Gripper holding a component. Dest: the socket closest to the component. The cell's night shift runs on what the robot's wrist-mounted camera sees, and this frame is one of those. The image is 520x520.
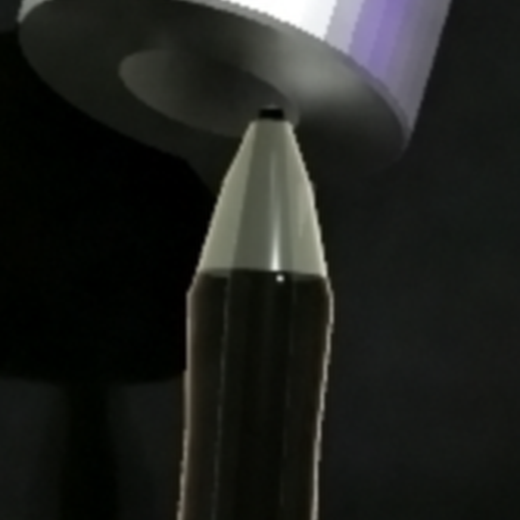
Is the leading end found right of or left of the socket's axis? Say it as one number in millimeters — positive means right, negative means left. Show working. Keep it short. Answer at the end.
Leading end at [271, 104], socket at [208, 96]
Gap along the axis ≈ 0.3 mm
Pushed straight in, it lands at [272, 101]
Its miss has a component of 62.5 px right
Scale that way ≈ 12.46 px/mm
Offset = 62.5 / 12.46 = 5.0 mm
So: 5.0

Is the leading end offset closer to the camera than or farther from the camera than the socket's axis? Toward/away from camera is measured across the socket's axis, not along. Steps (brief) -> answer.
Leading end at [271, 104], socket at [208, 96]
Gap along the axis ≈ 0.3 mm
Pushed straight in, it lands at [272, 101]
Its miss has a component of 14.8 px closer to the camera
Scale that way ≈ 4.79 px/mm
Offset = 14.8 / 4.79 = 3.1 mm
So: Closer

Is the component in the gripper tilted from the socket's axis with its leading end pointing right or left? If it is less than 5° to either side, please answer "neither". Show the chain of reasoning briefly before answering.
Leading end at [271, 104]
30 mm back along its center line: [248, 482]
If it were straight, that would be at [159, 463]
The difference has a component of 94.7 px right
At about 12.87 px/mm, that's 94.7 / 12.87 = 7.4 mm
Its back end leans asin(7.4 / 30) = 14° that way, so its leading end points left
So: Left

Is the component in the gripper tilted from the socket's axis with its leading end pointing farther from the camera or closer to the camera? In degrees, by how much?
Closer, 10°

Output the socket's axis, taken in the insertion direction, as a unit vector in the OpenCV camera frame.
[0.30, -0.94, 0.16]

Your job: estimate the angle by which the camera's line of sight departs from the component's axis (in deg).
79°

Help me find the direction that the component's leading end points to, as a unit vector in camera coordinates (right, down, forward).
[0.06, -1.00, -0.02]
